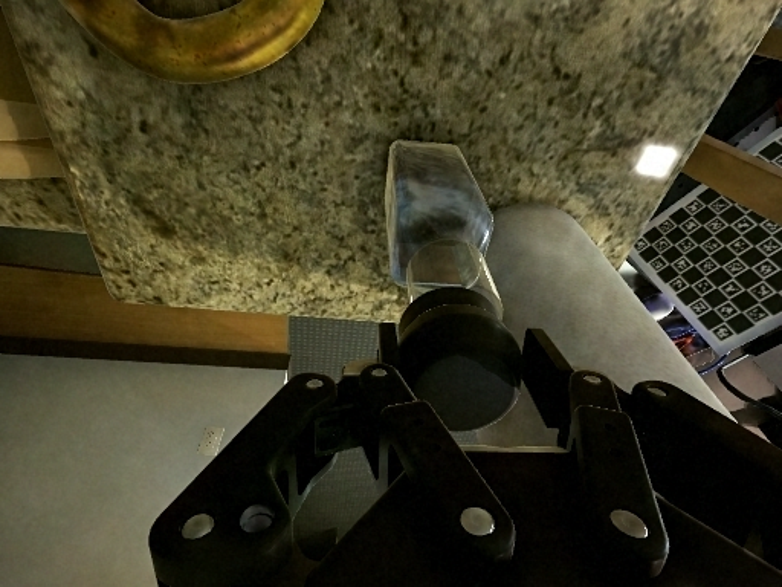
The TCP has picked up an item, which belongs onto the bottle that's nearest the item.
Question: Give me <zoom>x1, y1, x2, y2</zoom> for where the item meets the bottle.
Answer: <zoom>330, 220, 550, 440</zoom>
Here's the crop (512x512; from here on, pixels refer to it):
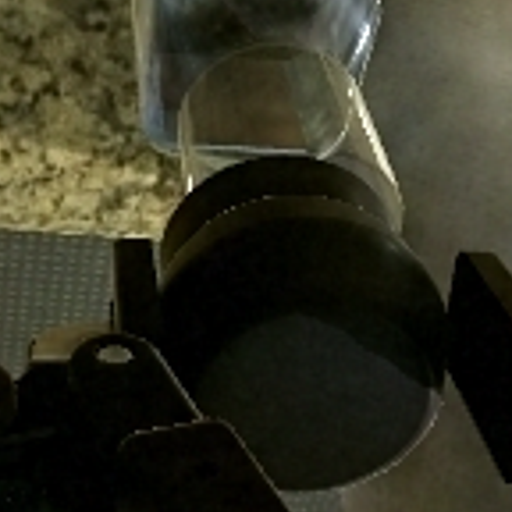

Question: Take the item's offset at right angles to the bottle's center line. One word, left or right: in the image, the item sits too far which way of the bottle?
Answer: left

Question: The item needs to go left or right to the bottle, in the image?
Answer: Right

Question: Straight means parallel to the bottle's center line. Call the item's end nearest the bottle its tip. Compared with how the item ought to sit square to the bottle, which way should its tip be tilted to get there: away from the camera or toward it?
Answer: Toward it

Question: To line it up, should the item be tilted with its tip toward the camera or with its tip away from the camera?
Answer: Tilt it 10° with its tip toward the camera.
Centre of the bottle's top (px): (298,235)
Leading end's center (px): (276,257)
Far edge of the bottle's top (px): (313,303)
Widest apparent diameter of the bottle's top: 210 px
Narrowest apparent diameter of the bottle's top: 147 px
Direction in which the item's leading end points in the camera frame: [-0.01, -0.49, 0.87]
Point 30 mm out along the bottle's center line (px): (327,349)
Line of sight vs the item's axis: 35°
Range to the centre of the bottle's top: 19.7 cm
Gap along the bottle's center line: 5 mm
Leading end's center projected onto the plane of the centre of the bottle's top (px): (272,239)
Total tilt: 10°
